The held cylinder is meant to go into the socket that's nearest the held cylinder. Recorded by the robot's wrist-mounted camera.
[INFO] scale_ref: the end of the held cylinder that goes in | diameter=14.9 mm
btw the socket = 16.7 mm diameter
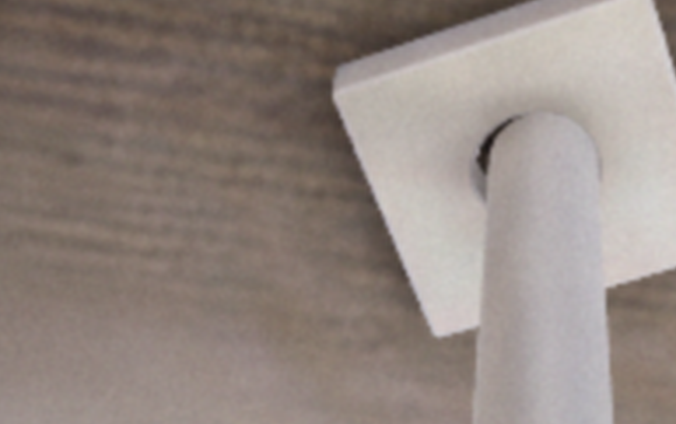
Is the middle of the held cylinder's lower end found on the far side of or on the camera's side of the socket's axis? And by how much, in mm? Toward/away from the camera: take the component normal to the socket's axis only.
Camera's side, 3.2 mm
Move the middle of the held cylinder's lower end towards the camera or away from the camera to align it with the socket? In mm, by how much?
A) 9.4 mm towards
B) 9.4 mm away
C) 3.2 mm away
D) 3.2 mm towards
C
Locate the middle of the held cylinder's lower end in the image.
(542, 160)
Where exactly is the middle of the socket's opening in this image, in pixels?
(535, 171)
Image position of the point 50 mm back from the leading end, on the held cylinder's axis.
(548, 366)
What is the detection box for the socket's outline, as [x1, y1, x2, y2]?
[475, 115, 597, 224]
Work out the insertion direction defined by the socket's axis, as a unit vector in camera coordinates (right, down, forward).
[-0.01, -0.48, 0.88]
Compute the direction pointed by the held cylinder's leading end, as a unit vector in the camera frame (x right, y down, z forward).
[0.03, -0.49, 0.87]
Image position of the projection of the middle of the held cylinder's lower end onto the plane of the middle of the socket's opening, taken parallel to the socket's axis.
(541, 150)
